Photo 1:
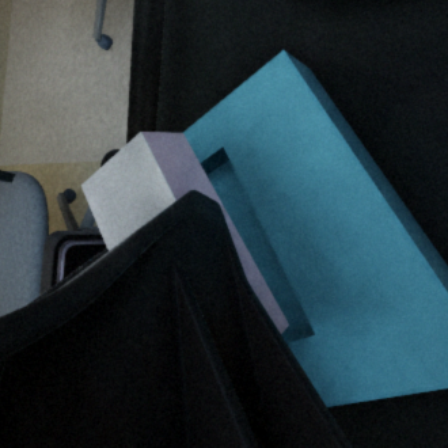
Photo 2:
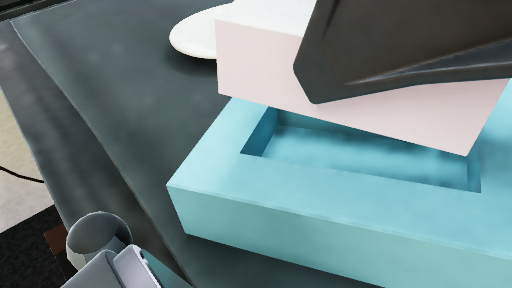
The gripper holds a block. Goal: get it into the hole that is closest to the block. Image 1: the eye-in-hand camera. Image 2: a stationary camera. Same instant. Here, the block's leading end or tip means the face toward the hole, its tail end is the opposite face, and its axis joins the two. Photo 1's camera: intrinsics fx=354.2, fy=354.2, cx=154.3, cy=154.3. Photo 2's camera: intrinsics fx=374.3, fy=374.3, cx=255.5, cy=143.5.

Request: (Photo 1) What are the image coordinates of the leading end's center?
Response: x=194, y=240

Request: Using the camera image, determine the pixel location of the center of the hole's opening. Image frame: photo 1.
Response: x=225, y=248

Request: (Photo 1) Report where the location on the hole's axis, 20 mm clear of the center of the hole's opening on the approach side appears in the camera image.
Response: x=193, y=253

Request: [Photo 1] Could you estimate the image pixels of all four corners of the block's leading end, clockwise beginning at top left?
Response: x=125, y=179, x=183, y=132, x=289, y=324, x=205, y=351

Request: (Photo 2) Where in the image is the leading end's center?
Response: x=344, y=90

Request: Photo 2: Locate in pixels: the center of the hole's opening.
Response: x=357, y=134

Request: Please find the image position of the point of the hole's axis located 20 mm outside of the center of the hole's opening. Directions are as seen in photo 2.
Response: x=359, y=82

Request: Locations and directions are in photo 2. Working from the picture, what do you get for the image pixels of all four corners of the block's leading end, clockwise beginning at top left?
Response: x=259, y=43, x=464, y=86, x=466, y=157, x=218, y=93

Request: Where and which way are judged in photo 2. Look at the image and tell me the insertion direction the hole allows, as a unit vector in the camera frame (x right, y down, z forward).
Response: [0.13, 0.77, 0.63]

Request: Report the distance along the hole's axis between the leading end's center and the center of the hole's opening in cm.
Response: 1.68 cm

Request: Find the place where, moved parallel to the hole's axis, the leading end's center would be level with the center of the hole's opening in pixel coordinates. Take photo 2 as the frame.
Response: x=343, y=132

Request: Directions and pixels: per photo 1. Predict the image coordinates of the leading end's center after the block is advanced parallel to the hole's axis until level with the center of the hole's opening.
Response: x=220, y=237

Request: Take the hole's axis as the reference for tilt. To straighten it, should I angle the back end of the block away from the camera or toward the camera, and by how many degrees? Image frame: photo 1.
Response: Away from the camera, 3.1 degrees

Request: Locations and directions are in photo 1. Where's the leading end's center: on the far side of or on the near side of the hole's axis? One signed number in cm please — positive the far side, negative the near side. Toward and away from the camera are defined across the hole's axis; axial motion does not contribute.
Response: 0.13

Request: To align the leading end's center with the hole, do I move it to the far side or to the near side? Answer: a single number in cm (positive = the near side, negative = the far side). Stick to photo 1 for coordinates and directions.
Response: 0.13

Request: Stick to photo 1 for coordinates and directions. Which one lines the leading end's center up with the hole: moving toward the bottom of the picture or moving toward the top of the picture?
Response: Down

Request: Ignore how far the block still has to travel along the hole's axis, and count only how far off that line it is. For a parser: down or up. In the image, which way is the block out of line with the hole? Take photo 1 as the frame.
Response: up

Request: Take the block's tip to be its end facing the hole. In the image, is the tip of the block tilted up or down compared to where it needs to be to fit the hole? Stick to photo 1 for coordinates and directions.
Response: up

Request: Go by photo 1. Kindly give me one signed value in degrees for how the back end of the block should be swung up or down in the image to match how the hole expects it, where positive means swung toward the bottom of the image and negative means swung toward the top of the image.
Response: -9.0°

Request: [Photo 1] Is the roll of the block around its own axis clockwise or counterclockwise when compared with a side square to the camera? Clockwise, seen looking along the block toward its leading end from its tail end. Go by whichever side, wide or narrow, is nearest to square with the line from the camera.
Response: Counterclockwise
